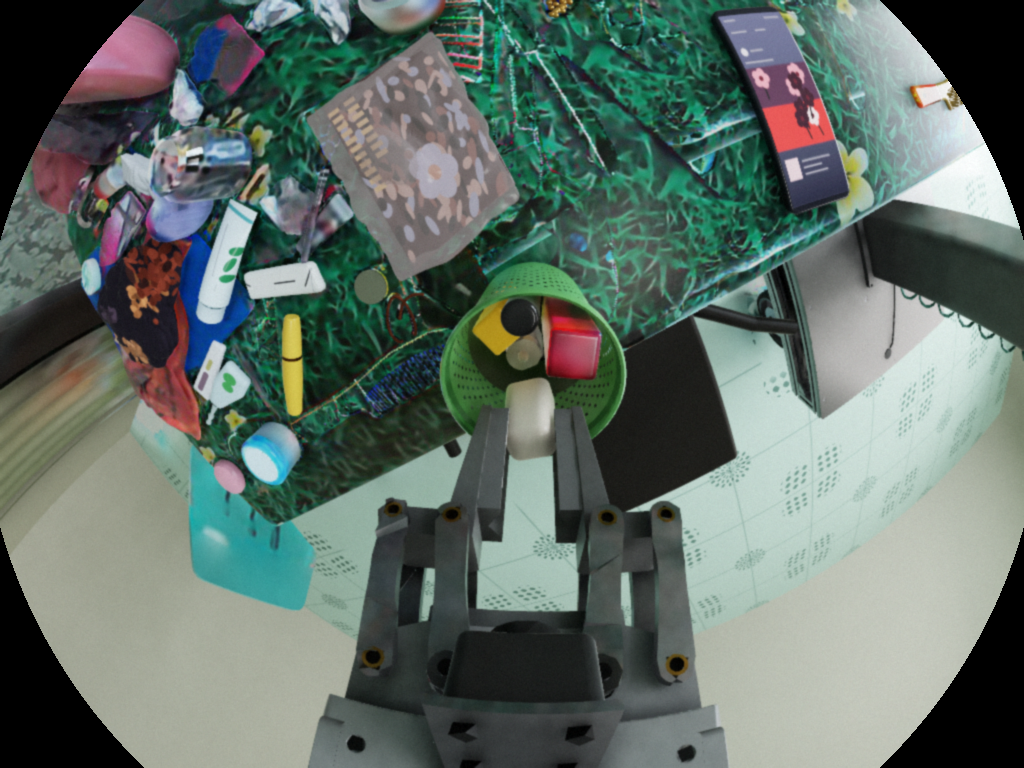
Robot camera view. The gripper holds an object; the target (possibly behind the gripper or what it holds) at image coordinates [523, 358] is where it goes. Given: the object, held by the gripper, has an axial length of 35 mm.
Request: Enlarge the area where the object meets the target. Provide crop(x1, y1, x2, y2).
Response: crop(460, 330, 580, 450)
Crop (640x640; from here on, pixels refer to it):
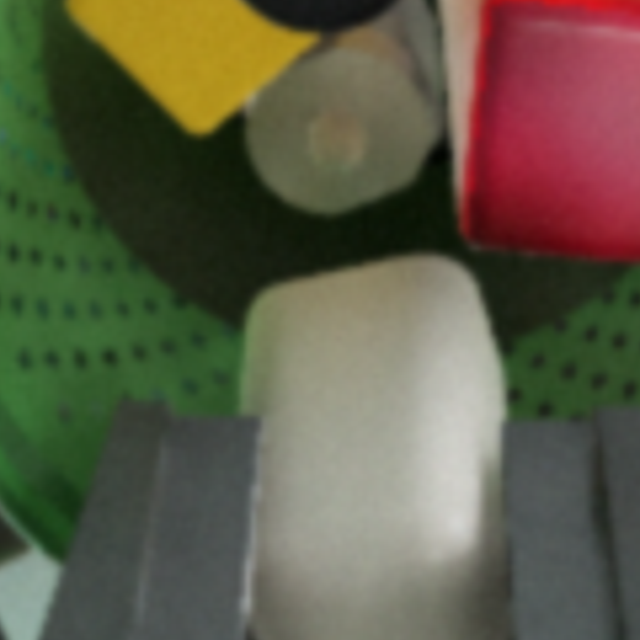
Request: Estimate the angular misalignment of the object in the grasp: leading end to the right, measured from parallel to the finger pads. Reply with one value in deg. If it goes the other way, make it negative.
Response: 0
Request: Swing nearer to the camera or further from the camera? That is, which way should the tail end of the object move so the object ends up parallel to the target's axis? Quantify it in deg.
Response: Nearer, 13 degrees
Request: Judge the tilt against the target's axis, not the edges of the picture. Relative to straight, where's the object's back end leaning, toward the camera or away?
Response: It's leaning away from the camera.
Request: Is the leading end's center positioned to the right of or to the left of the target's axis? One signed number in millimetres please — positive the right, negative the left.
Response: 5
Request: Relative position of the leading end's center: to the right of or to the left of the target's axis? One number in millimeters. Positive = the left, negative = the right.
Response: -5
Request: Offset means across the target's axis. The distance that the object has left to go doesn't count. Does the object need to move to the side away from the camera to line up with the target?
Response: No
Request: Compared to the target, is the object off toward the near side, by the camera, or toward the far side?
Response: Toward the far side, 4 mm.
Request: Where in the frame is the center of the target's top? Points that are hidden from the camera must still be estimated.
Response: (337, 153)
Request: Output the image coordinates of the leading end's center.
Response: (376, 348)
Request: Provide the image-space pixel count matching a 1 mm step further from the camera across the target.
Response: 8.4
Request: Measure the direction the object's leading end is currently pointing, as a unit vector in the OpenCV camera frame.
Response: [0.04, -0.64, 0.77]
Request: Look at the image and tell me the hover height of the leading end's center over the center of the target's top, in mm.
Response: 37 mm
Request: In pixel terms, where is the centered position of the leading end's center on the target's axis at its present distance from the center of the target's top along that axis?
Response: (327, 311)
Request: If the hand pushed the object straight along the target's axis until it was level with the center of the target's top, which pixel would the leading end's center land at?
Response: (378, 186)
